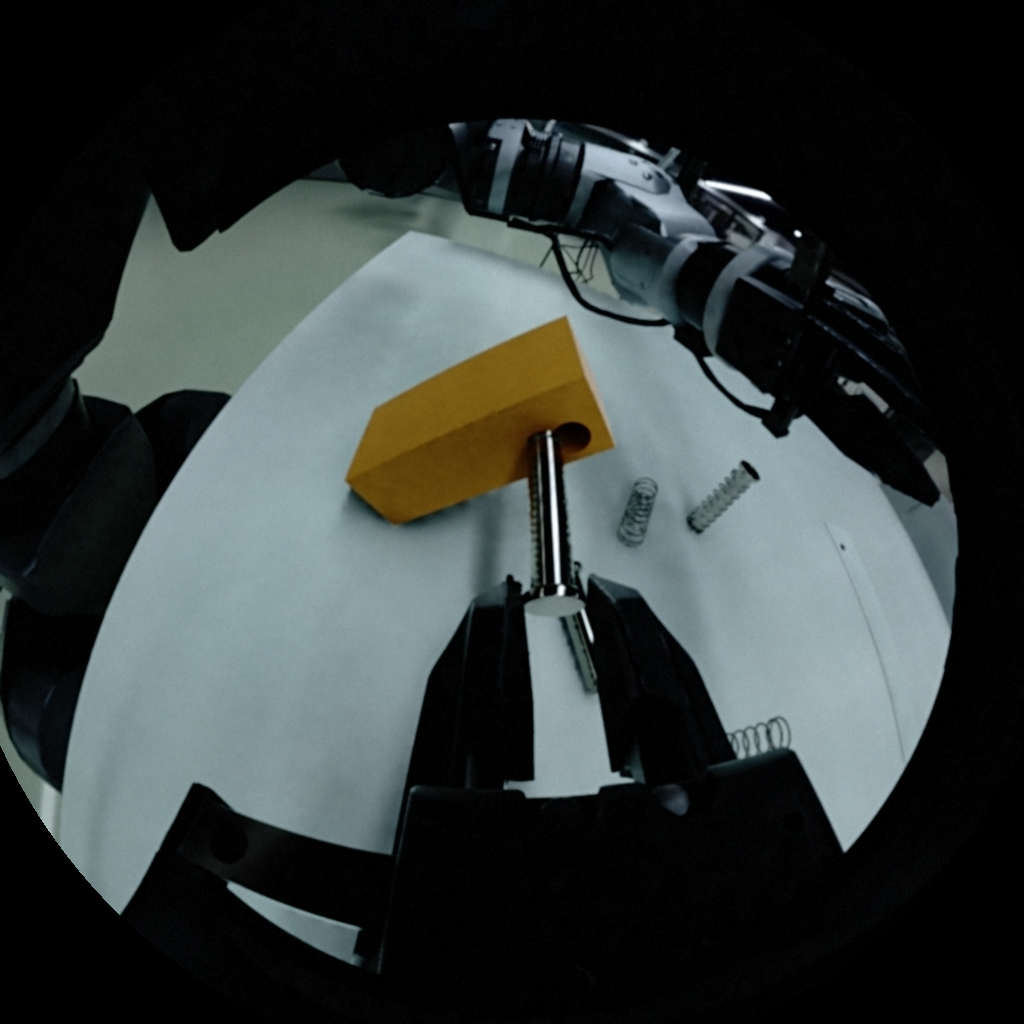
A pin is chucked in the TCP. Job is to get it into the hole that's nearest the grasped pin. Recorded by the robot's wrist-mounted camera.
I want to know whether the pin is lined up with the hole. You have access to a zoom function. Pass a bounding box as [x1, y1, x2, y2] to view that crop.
[440, 380, 600, 540]
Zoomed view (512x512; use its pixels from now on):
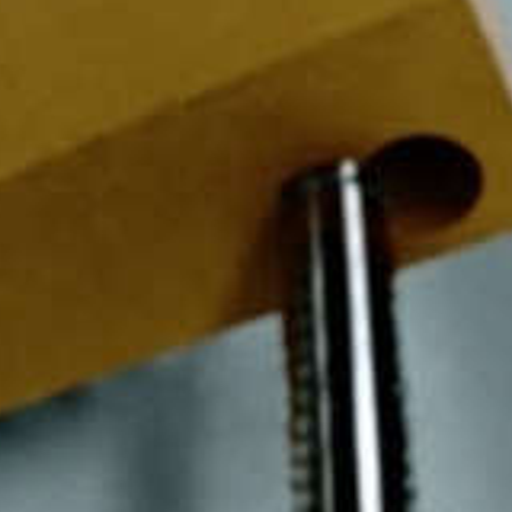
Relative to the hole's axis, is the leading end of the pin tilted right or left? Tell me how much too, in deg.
1° right
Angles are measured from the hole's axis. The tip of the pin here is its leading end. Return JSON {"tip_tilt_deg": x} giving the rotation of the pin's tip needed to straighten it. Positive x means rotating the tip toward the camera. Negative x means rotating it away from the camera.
{"tip_tilt_deg": -6}
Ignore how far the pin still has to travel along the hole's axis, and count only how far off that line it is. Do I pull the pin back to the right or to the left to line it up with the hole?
right
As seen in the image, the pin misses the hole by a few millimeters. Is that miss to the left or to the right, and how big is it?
To the left, 9.4 mm
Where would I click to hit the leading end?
(332, 199)
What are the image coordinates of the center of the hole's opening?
(419, 186)
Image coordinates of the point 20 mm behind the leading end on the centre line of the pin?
(343, 349)
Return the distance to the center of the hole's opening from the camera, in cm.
13.4 cm
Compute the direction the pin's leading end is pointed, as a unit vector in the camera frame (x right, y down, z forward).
[0.00, -0.83, 0.55]
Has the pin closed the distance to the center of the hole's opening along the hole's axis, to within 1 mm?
yes
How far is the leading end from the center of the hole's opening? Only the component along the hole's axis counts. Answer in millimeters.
0.8 mm
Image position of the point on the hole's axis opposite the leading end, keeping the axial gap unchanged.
(420, 191)
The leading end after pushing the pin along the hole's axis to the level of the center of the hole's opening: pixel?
(332, 194)
